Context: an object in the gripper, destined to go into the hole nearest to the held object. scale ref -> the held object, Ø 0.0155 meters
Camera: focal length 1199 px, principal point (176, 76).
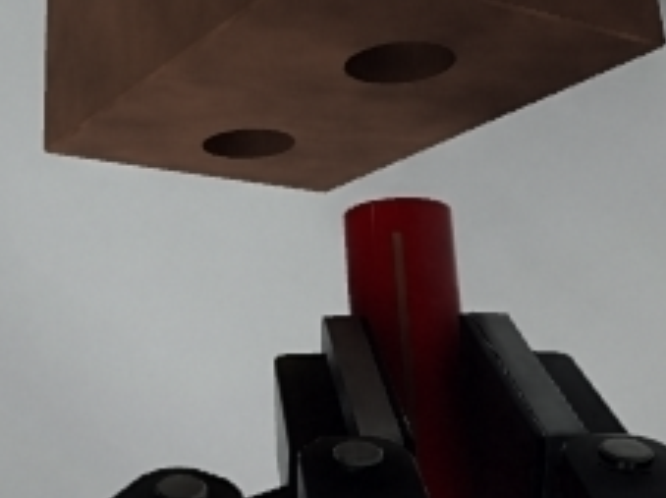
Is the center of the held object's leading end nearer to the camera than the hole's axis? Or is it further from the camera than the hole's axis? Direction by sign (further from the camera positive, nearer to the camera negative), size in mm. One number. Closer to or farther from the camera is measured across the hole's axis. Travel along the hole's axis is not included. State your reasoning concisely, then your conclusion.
Leading end at (396, 211), hole at (399, 63)
Gap along the axis ≈ 21.8 mm
Pushed straight in, it lands at (383, 71)
Its miss has a component of 6.2 px further from the camera
Scale that way ≈ 2.44 px/mm
Offset = 6.2 / 2.44 = 2.5 mm
So: 2.5

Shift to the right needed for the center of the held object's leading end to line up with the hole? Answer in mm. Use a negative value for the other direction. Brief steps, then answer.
Leading end at (396, 211), hole at (399, 63)
Gap along the axis ≈ 21.8 mm
Pushed straight in, it lands at (383, 71)
Its miss has a component of 16.3 px to the left
Scale that way ≈ 6.78 px/mm
Offset = 16.3 / 6.78 = 2.4 mm
So: 2.4

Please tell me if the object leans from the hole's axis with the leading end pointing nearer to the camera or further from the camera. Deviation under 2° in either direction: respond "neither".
neither
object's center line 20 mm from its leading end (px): (408, 351)
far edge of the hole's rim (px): (401, 83)
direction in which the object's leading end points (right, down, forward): [-0.01, -0.93, 0.37]
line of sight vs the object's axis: 75°
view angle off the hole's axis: 68°
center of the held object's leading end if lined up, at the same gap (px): (413, 205)
